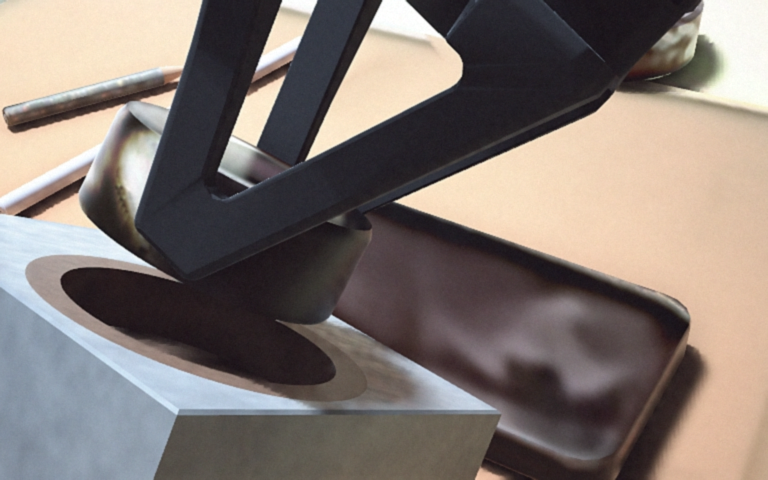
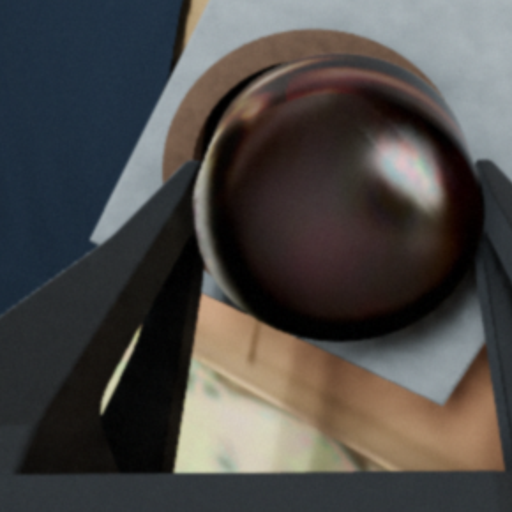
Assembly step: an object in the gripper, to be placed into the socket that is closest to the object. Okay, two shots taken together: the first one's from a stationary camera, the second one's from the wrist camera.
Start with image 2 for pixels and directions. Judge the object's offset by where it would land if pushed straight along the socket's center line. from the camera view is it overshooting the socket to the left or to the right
to the right
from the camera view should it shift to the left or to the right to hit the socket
to the left
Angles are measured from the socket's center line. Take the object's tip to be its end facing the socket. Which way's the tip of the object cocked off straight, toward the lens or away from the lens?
Toward
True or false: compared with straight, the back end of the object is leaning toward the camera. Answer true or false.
false
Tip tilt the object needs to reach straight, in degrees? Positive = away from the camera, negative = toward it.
+7°
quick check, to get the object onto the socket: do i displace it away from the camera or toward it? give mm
away from the camera, 5.7 mm
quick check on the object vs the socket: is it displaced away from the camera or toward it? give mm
toward the camera, 5.7 mm
